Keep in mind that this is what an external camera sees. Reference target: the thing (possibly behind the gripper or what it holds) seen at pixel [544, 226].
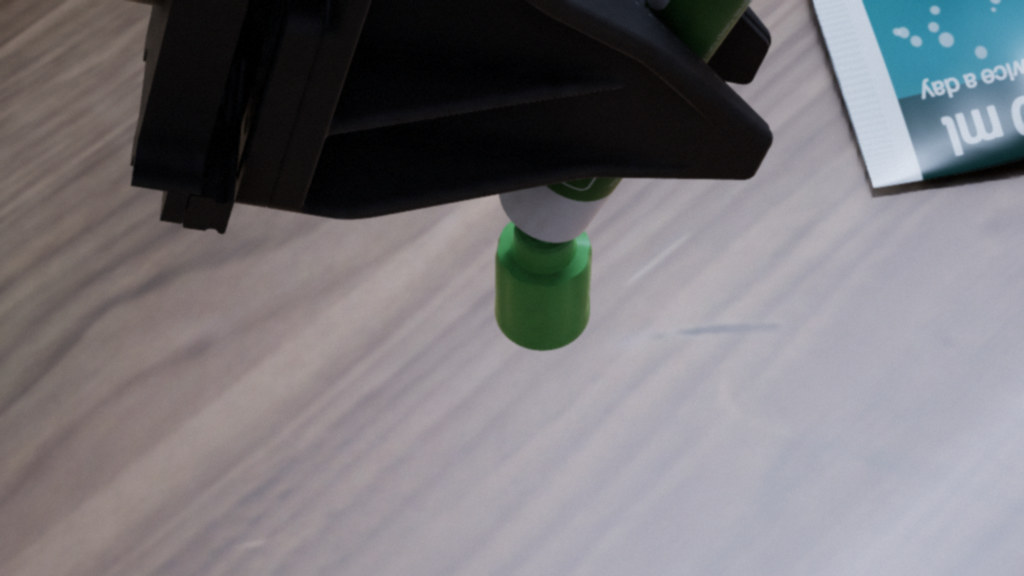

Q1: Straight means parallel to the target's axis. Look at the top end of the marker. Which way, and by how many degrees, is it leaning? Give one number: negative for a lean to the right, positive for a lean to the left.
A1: -20°
